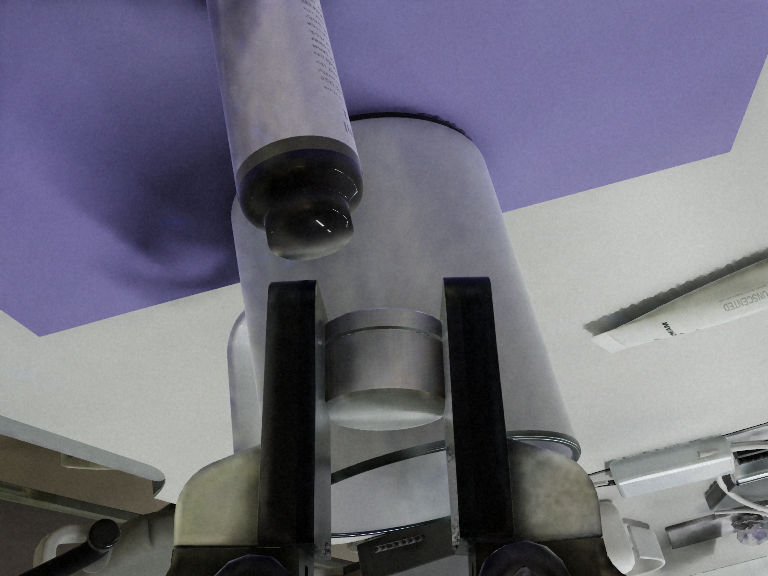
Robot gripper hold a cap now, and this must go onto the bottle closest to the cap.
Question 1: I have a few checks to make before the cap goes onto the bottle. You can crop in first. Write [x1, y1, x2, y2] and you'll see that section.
[200, 90, 580, 470]
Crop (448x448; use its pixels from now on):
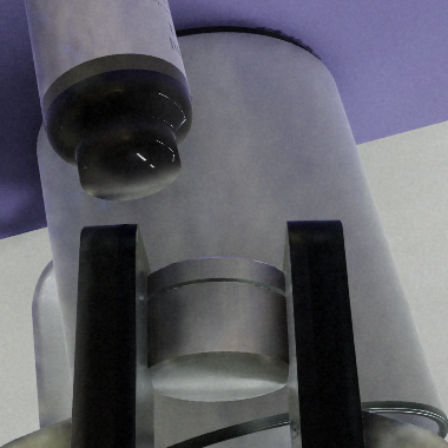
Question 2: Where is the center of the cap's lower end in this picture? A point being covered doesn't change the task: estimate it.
(215, 288)
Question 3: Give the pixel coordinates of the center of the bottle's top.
(130, 173)
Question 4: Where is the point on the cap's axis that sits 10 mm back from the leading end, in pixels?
(217, 355)
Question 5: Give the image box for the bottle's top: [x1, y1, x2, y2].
[79, 144, 180, 200]
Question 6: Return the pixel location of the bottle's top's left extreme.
(80, 184)
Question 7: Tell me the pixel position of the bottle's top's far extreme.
(137, 199)
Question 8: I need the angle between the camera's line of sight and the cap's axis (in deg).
66°
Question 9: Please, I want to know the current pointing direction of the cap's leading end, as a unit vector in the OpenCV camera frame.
[-0.03, -0.89, 0.46]
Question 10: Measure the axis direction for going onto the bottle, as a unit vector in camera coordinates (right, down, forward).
[-0.21, -0.86, 0.46]
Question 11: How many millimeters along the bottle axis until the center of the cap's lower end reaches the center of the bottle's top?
24.1 mm
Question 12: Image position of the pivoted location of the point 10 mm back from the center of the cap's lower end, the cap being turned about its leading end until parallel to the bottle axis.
(230, 353)
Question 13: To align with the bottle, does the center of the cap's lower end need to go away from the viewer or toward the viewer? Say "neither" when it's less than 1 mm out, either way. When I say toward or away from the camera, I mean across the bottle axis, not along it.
away
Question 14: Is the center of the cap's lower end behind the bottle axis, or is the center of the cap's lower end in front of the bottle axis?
in front
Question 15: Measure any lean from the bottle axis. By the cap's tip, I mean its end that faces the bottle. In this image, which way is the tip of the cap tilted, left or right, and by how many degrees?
Right, 10 degrees
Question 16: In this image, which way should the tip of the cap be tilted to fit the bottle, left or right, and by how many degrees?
Left, 10 degrees
